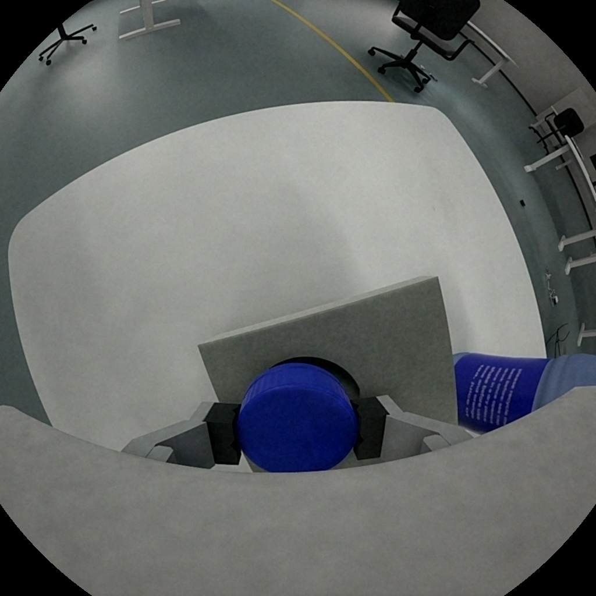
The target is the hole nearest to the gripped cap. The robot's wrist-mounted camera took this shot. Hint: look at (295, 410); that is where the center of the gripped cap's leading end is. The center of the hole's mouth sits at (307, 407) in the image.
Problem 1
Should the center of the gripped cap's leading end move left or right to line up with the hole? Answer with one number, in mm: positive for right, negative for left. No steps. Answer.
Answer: 4.1

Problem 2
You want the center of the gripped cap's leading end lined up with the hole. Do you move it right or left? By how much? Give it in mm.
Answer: 4.1 mm right

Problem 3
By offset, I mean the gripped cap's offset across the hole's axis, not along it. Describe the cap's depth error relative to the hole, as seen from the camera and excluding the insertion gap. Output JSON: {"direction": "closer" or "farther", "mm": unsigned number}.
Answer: {"direction": "closer", "mm": 1.2}

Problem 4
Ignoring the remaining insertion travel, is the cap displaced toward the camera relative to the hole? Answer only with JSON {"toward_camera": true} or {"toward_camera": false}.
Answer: {"toward_camera": true}

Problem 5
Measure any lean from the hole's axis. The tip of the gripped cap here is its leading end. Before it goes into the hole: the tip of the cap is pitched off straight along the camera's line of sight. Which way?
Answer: Away from the lens

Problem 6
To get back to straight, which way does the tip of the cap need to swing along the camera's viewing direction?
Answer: Toward the camera

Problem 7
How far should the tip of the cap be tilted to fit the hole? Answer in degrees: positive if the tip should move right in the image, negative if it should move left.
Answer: +8.2°

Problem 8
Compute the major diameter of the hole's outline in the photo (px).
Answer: 109

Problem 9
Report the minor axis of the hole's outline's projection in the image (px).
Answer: 92

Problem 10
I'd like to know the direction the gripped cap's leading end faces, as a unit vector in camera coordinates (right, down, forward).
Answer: [-0.03, -0.08, 1.00]

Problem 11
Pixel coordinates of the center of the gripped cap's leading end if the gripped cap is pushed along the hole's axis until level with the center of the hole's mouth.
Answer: (297, 403)

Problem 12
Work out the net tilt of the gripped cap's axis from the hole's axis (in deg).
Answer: 8.4
